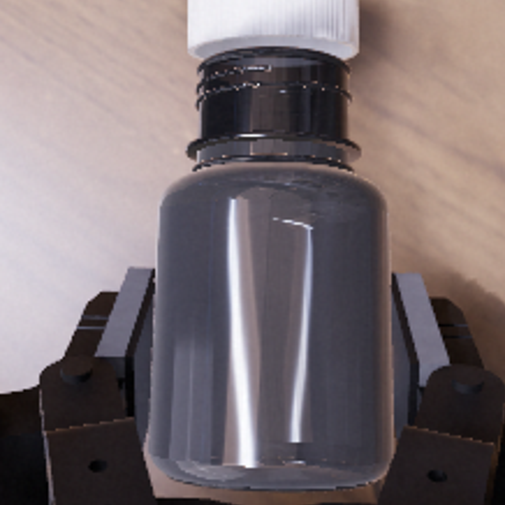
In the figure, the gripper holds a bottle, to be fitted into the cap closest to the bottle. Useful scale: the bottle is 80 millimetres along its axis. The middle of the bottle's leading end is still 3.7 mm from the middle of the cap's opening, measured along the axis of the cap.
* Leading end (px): x=273, y=67
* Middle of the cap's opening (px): x=273, y=52
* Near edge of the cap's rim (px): x=272, y=35
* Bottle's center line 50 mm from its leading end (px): x=272, y=311
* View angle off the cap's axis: 79°
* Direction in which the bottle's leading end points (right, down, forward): [0.02, -0.96, 0.29]
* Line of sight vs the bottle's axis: 73°
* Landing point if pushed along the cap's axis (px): x=273, y=50
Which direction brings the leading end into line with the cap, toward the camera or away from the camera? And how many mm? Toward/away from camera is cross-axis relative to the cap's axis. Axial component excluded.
Hard to tell from this view: probably between 7.0 mm toward and 4.0 mm away. A closer look or another angle would help.
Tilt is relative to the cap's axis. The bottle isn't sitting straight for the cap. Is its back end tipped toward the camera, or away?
Toward
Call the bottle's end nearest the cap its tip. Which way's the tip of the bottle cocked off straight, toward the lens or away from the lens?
Away
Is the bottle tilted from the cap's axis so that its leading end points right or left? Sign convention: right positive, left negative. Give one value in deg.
1
